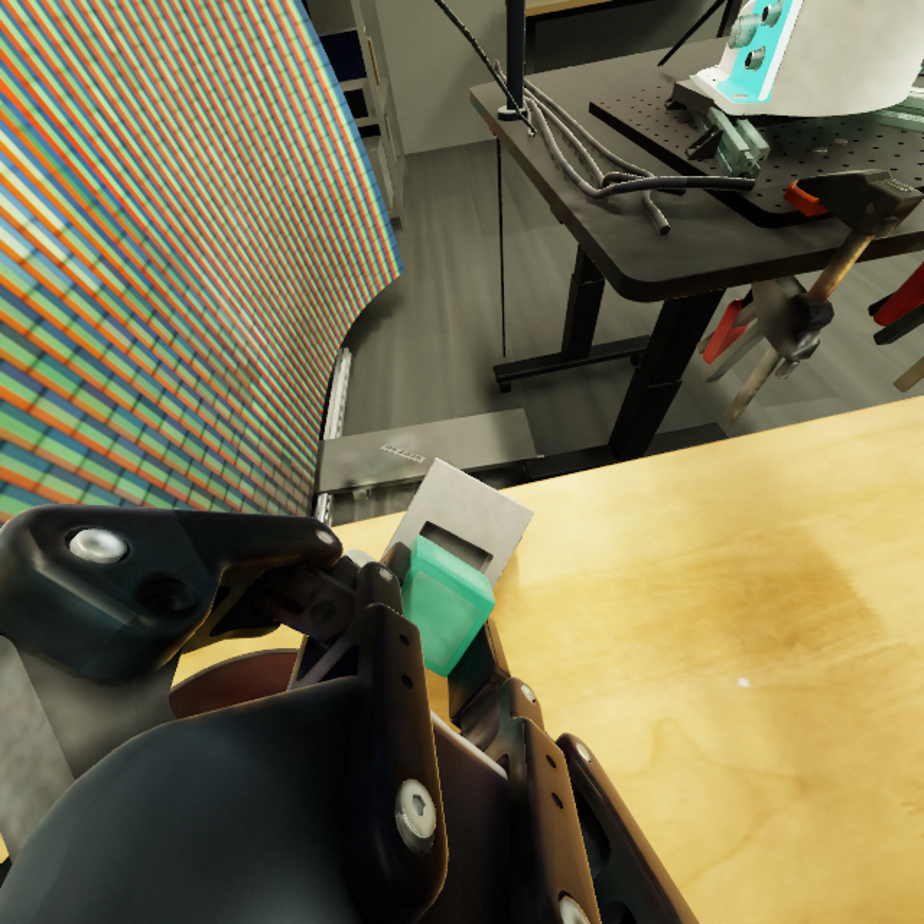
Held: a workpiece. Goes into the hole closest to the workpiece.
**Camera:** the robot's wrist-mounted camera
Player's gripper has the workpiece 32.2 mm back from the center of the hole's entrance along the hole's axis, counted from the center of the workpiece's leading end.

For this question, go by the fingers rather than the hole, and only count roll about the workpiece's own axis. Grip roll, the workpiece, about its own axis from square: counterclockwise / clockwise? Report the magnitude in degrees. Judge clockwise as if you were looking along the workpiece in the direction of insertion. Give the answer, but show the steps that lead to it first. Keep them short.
Across its leading end, its midline runs from (395, 565) to (466, 610)
Square in the fingers, that would run from (399, 560) to (462, 614)
So it's rolled about 8° counterclockwise
=> counterclockwise, 8°
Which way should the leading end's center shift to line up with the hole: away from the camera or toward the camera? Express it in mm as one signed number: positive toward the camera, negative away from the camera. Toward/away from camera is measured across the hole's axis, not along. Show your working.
Leading end at (431, 588), hole at (443, 569)
Gap along the axis ≈ 32.2 mm
Pushed straight in, it lands at (435, 565)
Its miss has a component of 2.6 px toward the camera
Scale that way ≈ 1.97 px/mm
Offset = 2.6 / 1.97 = 1.3 mm
=> -1.3
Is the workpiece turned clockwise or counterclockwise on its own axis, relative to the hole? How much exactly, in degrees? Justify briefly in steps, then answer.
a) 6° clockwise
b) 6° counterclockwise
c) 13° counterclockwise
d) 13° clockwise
Across its leading end, its midline runs from (395, 565) to (466, 610)
Matched to the hole, that would run from (393, 568) to (468, 606)
So it's rolled about 6° clockwise
=> a
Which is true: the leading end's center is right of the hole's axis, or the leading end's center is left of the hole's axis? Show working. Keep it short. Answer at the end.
Leading end at (431, 588), hole at (443, 569)
Gap along the axis ≈ 32.2 mm
Pushed straight in, it lands at (435, 565)
Its miss has a component of 8.6 px left
Scale that way ≈ 1.97 px/mm
Offset = 8.6 / 1.97 = 4.4 mm
=> left
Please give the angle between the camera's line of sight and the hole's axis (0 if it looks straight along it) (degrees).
17°
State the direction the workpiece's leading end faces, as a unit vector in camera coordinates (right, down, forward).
[-0.05, -0.05, 1.00]
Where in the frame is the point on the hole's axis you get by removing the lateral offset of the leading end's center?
(441, 592)
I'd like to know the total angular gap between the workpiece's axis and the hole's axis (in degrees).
3°
